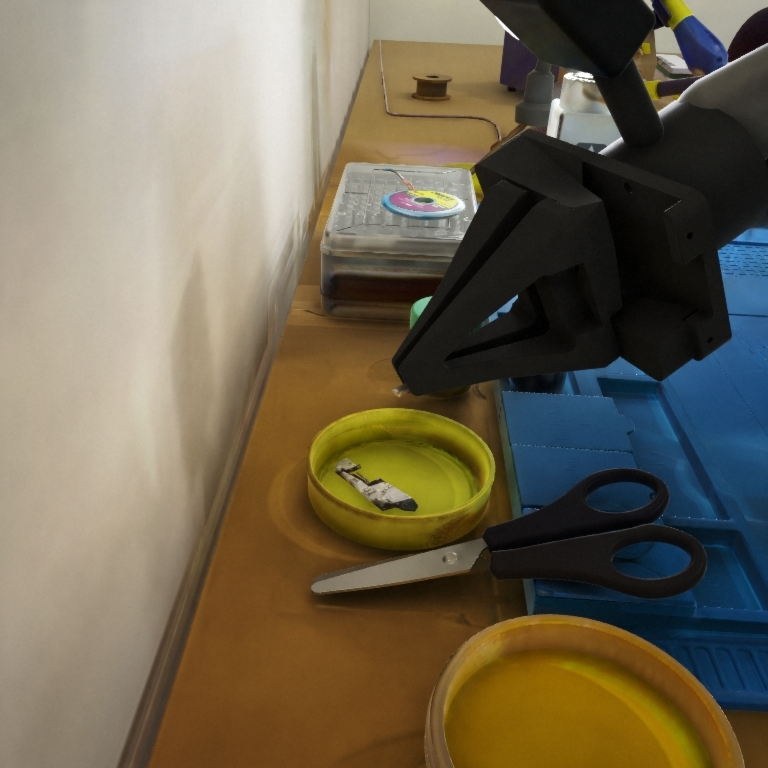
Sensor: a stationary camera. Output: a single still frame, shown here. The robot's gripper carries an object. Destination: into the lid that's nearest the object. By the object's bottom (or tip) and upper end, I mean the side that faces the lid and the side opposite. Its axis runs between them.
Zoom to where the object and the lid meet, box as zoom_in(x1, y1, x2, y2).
zoom_in(250, 280, 600, 630)
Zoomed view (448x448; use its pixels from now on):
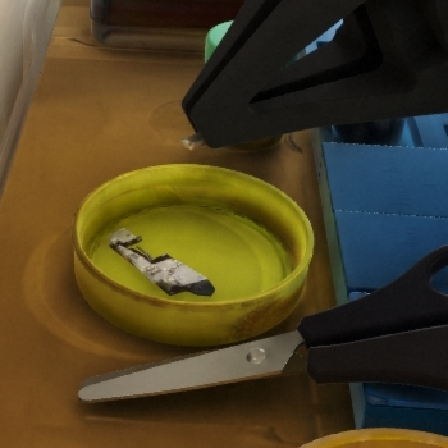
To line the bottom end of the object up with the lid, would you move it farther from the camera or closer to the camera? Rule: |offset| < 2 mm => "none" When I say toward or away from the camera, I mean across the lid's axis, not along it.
none
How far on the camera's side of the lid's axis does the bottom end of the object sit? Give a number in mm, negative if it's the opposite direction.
1.3
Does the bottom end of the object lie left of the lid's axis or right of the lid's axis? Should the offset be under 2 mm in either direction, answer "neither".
neither
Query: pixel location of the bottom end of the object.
[196, 144]
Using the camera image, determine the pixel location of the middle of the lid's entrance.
[192, 227]
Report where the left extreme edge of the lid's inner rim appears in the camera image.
[78, 220]
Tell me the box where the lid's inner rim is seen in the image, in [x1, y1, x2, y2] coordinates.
[77, 166, 305, 301]
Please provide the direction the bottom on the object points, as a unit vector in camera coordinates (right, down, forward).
[-0.05, 0.87, 0.49]
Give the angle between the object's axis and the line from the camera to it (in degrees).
60°
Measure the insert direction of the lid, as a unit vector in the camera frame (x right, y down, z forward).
[-0.04, 0.86, 0.50]
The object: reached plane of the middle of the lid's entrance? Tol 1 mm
no
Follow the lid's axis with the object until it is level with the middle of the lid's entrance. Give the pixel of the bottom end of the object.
[190, 229]
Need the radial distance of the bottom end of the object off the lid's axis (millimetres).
1.4 mm
